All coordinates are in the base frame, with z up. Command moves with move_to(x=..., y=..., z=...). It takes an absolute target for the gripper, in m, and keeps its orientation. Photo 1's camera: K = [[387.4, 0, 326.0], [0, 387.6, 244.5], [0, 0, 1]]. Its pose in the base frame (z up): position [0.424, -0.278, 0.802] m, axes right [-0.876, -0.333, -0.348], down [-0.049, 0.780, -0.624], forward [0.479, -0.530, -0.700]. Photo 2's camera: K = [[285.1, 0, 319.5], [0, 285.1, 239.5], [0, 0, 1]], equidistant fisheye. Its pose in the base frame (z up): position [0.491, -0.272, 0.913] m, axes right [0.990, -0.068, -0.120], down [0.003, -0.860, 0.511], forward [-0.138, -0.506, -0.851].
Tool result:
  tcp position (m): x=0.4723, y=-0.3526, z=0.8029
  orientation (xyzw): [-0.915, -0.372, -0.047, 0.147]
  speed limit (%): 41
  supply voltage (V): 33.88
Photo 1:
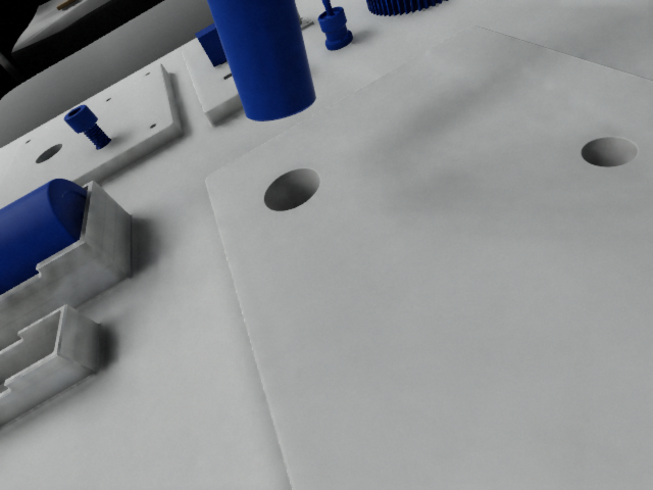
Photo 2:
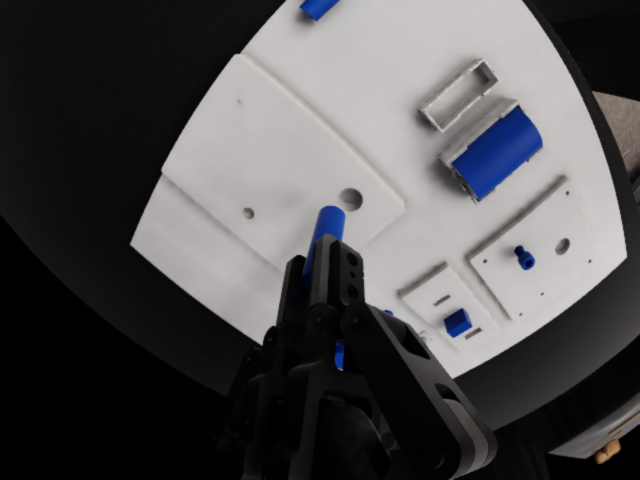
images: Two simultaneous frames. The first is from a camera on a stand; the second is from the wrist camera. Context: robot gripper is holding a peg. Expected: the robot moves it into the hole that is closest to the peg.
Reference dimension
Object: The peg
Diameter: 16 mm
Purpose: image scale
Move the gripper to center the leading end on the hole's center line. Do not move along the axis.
move_to(x=0.4820, y=-0.3530, z=0.8029)

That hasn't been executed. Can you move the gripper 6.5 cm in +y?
move_to(x=0.4723, y=-0.2876, z=0.8029)
